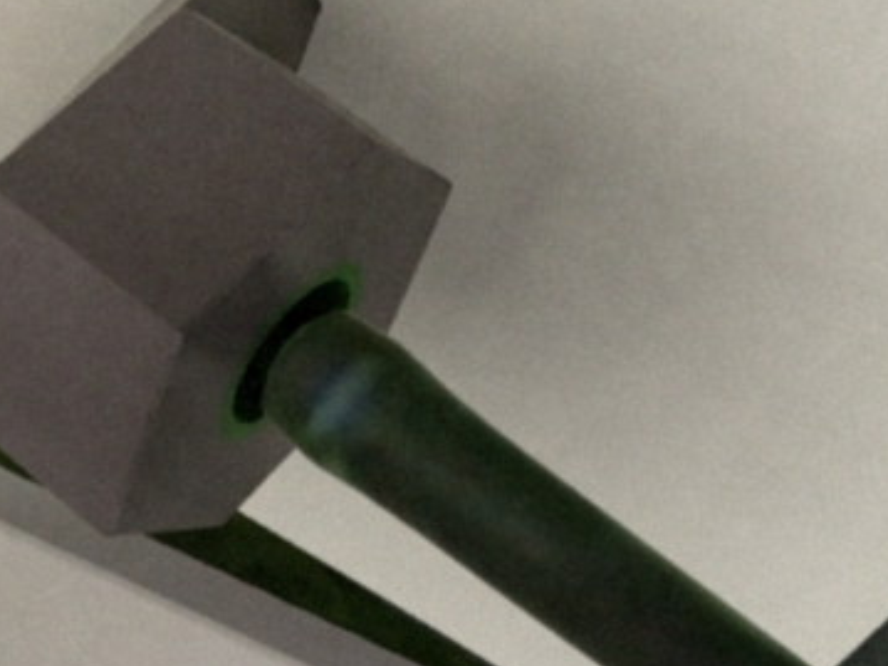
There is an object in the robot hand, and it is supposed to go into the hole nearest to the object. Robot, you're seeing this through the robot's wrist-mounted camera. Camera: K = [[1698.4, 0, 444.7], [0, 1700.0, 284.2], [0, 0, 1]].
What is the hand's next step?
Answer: Shift the object 8 mm away from the camera. Then guide it straight in.

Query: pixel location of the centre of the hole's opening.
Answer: (292,351)

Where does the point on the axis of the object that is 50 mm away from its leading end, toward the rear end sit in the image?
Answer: (636,615)

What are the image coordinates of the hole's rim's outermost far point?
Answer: (315,368)

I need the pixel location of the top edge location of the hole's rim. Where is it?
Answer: (347,281)

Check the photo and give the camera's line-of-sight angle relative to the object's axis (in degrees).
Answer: 71 deg

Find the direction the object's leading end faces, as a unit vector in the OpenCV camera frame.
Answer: [-0.78, -0.56, 0.27]

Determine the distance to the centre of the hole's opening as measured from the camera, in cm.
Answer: 20.9 cm

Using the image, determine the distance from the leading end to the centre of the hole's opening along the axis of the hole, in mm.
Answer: 3 mm

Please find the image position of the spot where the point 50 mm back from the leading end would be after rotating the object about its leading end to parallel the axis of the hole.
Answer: (635,616)

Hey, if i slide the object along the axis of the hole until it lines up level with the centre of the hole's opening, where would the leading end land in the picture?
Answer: (274,339)
